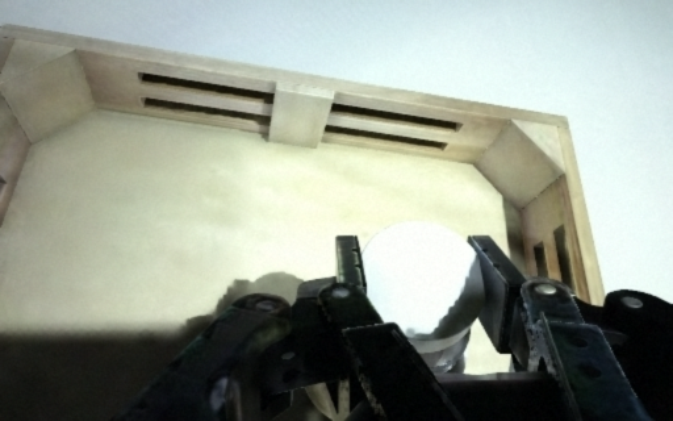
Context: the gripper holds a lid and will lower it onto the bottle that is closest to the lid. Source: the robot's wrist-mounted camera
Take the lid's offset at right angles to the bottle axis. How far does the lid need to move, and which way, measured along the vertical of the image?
6.7 mm toward the bottom
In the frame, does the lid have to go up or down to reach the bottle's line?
It has to go down in the frame.
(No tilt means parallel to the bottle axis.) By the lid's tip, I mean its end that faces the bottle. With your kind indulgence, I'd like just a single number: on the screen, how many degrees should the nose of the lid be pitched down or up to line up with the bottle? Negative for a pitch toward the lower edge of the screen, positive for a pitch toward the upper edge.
+5°
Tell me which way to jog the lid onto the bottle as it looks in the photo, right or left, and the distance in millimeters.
Right, 4.8 millimeters
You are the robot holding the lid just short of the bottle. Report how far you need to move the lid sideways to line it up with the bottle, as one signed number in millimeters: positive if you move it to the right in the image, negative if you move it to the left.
+4.8 mm
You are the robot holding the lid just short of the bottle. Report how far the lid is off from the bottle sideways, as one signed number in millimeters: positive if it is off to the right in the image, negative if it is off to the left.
-4.8 mm
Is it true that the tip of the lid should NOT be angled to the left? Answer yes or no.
no
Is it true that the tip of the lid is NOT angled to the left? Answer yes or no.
yes
